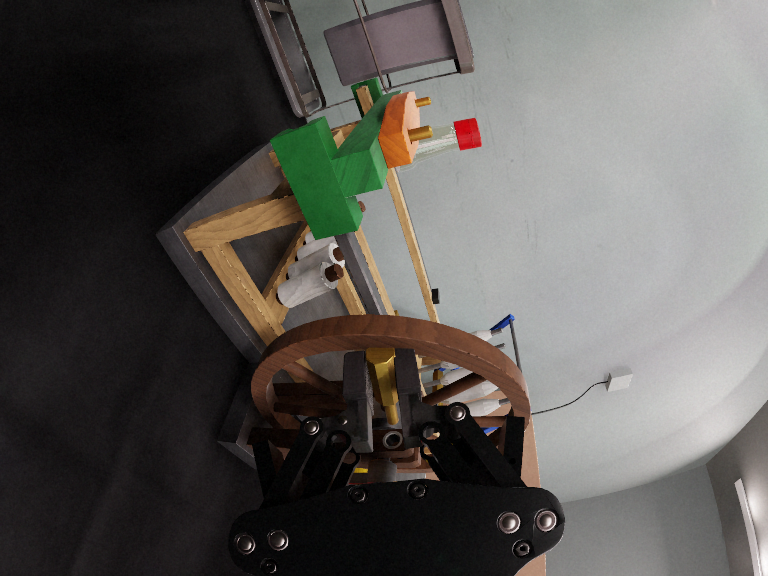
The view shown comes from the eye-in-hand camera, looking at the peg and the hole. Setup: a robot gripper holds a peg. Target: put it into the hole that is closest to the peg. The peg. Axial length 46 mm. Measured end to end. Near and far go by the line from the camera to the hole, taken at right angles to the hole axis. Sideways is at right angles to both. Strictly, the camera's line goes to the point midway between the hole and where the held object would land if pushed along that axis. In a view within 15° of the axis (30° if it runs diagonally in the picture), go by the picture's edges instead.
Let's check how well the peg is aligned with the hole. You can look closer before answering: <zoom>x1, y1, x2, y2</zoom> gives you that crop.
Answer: <zoom>330, 370, 430, 470</zoom>
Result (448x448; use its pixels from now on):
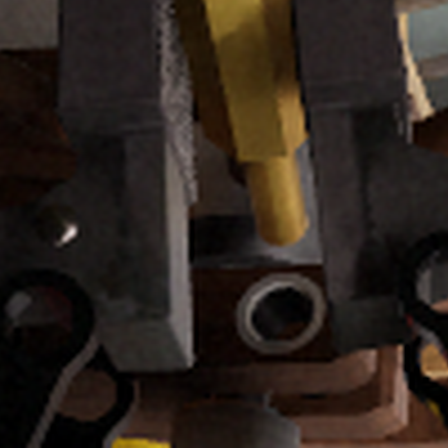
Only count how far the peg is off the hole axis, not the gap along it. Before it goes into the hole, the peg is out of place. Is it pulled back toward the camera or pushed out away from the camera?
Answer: Pushed out
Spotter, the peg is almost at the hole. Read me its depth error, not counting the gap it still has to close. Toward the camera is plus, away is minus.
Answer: -5.8 mm
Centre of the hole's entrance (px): (280, 313)
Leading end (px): (282, 228)
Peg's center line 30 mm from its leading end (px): (248, 47)
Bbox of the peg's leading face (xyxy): [257, 207, 308, 250]
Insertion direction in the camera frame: [0.32, 0.74, 0.59]
